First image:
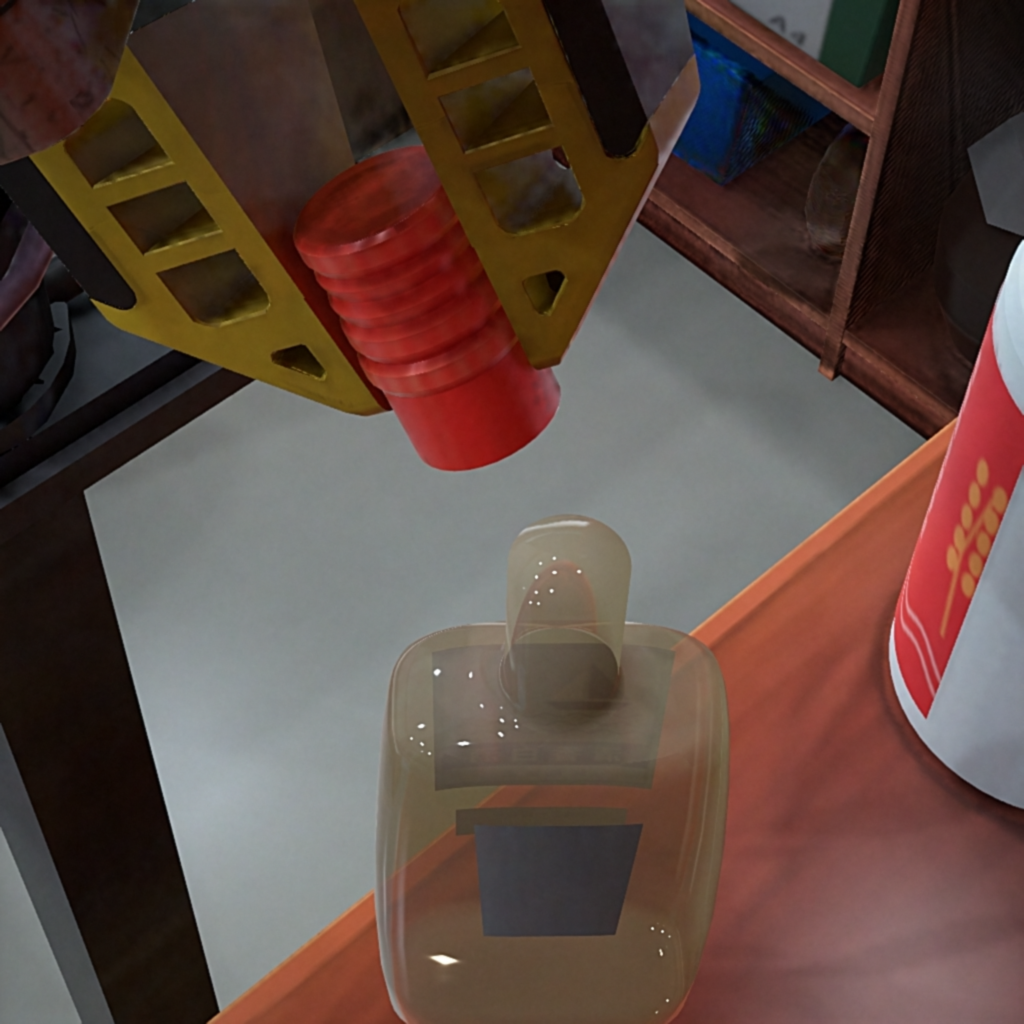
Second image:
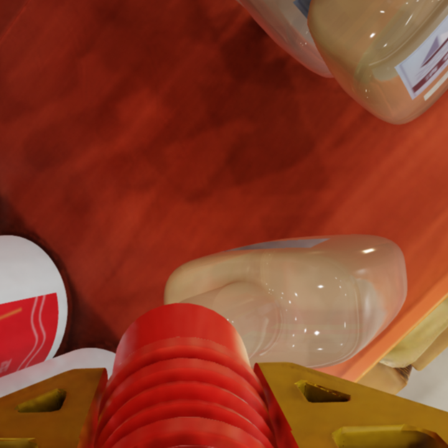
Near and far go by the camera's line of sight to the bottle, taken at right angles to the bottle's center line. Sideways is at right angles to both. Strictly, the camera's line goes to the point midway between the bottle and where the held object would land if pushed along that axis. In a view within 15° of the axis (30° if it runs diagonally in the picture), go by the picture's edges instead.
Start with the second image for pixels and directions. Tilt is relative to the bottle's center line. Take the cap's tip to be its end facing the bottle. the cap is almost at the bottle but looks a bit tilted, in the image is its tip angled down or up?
its tip is angled up.
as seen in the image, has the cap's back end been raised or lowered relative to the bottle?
it's been lowered.
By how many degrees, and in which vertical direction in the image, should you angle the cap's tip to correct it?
24° down
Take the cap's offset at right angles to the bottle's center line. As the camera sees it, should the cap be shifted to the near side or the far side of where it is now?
the far side
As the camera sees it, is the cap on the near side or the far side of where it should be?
the near side
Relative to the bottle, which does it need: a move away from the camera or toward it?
away
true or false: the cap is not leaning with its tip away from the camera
false
